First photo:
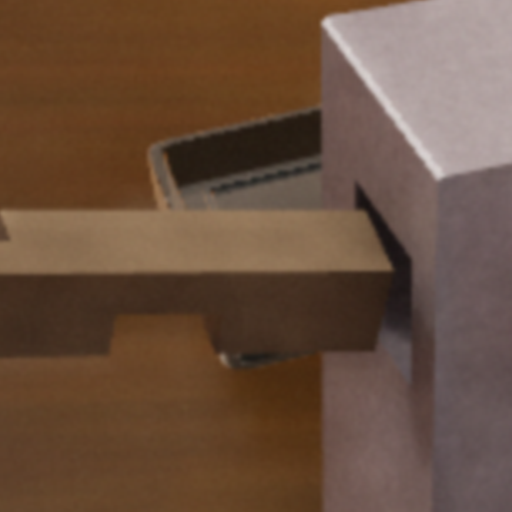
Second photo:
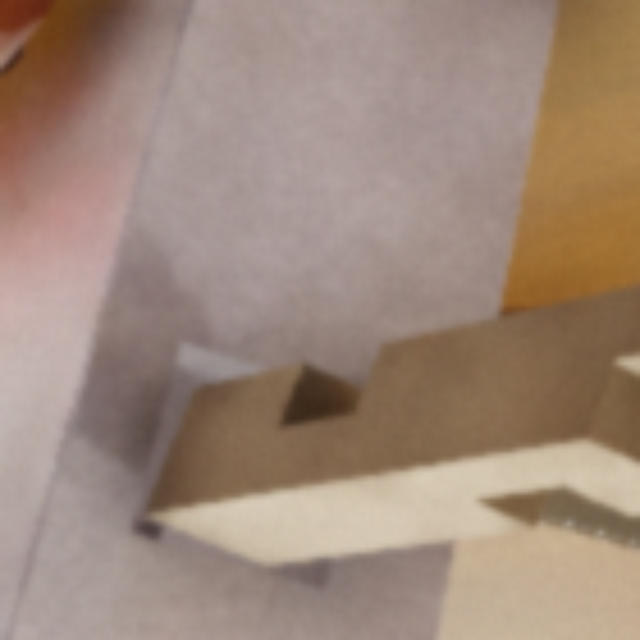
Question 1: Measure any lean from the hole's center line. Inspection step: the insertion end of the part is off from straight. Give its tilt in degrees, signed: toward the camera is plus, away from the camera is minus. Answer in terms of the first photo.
-2°

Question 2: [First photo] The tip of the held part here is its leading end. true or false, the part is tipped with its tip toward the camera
false

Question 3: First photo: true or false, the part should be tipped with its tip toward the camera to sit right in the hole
true

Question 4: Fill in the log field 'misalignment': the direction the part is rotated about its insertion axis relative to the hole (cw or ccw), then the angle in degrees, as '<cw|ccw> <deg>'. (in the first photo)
cw 4

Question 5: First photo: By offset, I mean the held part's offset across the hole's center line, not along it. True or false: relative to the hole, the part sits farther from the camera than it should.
False

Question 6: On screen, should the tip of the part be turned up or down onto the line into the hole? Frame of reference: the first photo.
up
